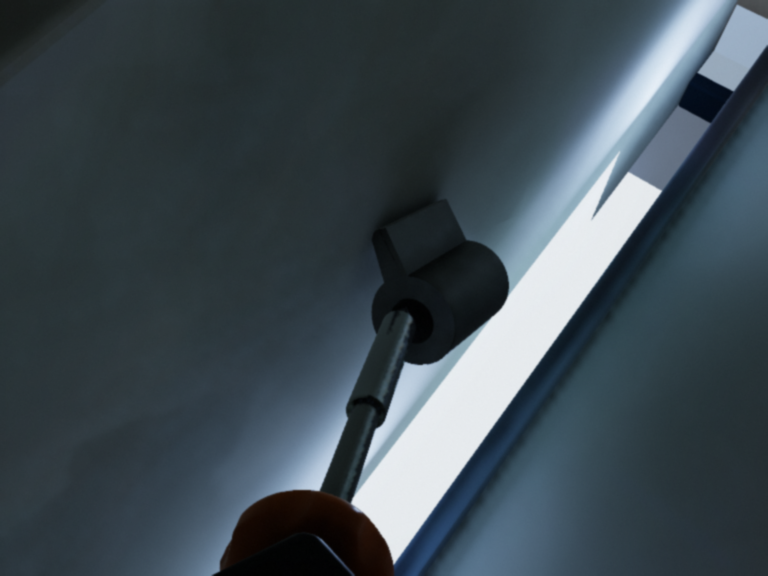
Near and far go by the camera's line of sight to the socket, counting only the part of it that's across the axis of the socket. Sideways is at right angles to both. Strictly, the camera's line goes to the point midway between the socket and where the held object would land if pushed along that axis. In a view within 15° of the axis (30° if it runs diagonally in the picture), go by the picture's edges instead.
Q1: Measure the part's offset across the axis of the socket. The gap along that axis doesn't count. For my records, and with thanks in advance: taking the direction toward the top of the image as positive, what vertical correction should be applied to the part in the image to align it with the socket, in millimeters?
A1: -4.0 mm
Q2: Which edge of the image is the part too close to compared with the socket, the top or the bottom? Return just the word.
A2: top
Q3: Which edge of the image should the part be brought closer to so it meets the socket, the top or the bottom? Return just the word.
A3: bottom
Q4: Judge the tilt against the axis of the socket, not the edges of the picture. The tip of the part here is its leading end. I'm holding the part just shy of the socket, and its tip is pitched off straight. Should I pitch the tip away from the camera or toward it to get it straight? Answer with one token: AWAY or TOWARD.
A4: TOWARD
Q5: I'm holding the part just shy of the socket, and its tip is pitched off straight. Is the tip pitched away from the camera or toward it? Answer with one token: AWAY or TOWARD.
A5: AWAY
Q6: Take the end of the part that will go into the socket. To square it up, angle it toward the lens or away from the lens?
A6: Toward the lens
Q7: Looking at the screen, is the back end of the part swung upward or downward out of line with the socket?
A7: downward
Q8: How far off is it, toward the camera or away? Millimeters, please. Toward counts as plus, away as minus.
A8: +2.9 mm
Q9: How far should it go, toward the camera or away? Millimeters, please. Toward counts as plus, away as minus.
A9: -2.9 mm
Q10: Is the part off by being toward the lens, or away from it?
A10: Toward the lens, 2.9 mm.
